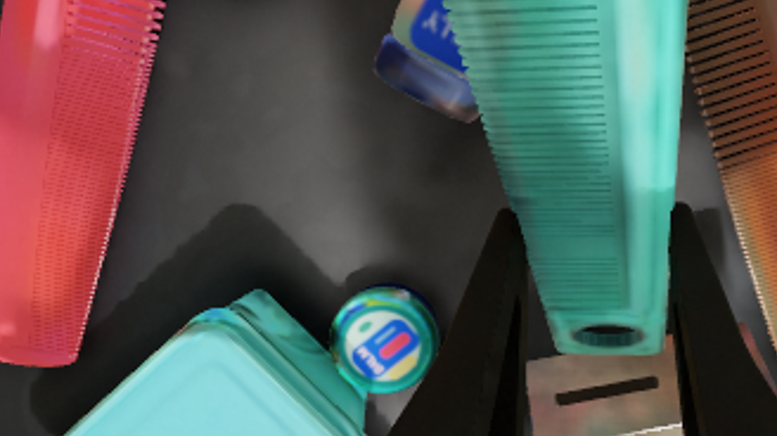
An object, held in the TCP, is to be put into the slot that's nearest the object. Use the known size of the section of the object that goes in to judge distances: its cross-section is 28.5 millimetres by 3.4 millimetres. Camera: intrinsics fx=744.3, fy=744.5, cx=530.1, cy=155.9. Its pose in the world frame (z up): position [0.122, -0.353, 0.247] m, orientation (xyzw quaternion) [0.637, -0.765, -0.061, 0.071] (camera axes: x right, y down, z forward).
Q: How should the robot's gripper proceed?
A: Swing the object's tail end 26° to the far side, pivoting on its leading end. Roll it 12° counterclockwise, as seen from its tail end. Move the object 2.7 mm left. Then slide it straight in.

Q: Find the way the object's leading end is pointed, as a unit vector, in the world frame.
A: [-0.68, -0.04, -0.73]

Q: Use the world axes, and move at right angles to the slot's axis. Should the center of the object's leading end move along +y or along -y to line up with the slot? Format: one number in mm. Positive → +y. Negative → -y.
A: +2.7

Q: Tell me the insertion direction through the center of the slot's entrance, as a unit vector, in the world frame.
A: [-0.93, 0.00, -0.36]
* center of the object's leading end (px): [610, 348]
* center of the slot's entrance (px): [606, 390]
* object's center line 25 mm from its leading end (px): [605, 317]
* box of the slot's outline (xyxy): [553, 375, 660, 407]
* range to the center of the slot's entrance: 22.0 cm
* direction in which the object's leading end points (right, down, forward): [0.14, 0.52, 0.84]
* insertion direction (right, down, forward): [0.15, 0.84, 0.53]
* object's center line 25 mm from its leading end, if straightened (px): [600, 279]
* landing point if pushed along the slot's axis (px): [616, 389]
